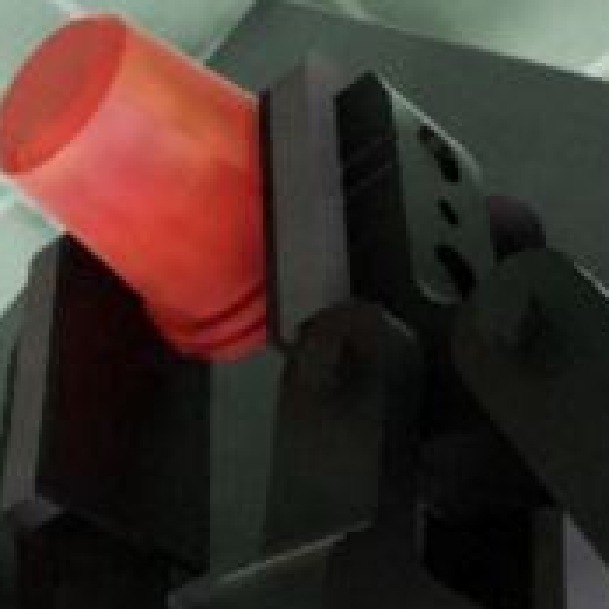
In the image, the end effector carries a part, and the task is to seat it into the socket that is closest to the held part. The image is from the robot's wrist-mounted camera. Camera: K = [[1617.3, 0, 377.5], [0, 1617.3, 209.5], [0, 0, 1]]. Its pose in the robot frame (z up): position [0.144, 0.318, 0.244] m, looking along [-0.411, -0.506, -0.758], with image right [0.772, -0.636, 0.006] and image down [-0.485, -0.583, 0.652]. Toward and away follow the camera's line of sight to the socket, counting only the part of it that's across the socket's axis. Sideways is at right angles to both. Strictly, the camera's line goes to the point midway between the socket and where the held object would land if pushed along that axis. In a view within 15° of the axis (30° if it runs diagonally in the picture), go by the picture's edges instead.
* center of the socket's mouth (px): (440, 299)
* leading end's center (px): (262, 241)
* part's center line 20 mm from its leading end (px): (130, 144)
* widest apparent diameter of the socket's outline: 257 px
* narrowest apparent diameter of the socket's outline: 145 px
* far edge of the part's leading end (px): (213, 195)
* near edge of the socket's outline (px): (501, 348)
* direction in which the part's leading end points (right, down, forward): [0.64, 0.51, 0.57]
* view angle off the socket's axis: 56°
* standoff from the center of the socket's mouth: 0.0248 m
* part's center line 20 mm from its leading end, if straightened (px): (134, 131)
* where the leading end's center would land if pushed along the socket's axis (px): (402, 360)
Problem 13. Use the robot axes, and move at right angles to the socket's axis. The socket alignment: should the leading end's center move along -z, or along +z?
-z
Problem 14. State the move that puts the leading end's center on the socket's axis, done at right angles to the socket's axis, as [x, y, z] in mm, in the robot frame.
[6.1, 0.0, -6.5]
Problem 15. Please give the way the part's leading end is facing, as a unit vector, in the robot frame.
[0.02, -1.00, -0.09]
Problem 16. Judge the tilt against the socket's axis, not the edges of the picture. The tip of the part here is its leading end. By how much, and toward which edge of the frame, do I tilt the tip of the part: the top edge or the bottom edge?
4° toward the bottom edge
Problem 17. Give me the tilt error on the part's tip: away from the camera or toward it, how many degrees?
Away from the camera, 4°
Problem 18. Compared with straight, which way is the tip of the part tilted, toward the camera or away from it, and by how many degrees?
Away from the camera, 4°
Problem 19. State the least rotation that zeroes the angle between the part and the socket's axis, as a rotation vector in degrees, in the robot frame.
[-5, 0, -1]
